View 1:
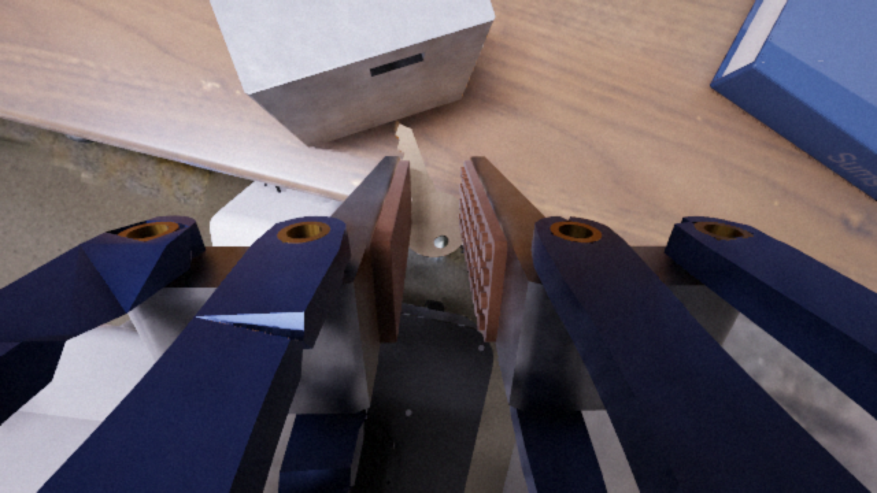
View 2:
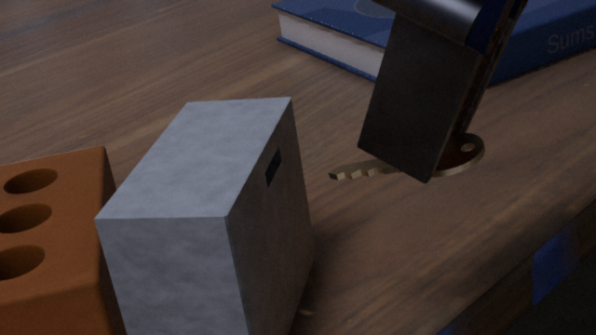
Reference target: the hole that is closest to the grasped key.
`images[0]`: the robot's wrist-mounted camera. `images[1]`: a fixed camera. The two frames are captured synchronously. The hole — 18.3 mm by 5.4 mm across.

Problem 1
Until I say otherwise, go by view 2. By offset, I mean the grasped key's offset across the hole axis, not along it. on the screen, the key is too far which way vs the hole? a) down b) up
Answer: a
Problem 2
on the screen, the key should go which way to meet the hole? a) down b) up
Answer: b
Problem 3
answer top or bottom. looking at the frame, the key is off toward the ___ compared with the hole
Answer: bottom
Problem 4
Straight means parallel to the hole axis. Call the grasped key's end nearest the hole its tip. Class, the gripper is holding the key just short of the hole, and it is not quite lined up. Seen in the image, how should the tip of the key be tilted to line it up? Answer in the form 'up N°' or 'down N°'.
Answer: up 8°
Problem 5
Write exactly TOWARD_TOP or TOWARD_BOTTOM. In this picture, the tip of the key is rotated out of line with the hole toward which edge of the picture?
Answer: TOWARD_BOTTOM
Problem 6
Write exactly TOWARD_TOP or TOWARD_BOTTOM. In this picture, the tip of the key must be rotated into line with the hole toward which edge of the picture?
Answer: TOWARD_TOP
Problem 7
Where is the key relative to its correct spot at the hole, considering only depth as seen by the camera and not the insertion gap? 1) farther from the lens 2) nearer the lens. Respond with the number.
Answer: 2
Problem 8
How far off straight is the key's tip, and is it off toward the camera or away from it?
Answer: 5°, away from the camera
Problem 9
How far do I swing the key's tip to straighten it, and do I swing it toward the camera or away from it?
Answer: 5°, toward the camera
